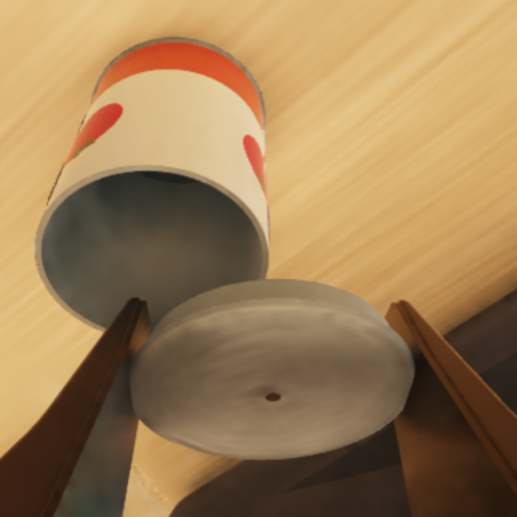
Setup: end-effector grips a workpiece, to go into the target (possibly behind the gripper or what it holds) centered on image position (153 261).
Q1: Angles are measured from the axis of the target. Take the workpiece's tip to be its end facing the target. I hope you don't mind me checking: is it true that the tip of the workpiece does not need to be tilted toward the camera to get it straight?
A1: Yes
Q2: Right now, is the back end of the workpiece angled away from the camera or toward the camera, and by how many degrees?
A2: Away from the camera, 9 degrees
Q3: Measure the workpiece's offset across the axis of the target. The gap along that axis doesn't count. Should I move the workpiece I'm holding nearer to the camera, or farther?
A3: I should move it nearer.
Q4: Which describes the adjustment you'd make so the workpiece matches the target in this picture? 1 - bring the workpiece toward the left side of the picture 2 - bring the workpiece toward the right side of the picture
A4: 1
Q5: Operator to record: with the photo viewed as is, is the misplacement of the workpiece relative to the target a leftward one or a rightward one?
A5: Rightward
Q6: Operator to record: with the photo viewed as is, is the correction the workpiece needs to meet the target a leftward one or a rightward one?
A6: Leftward
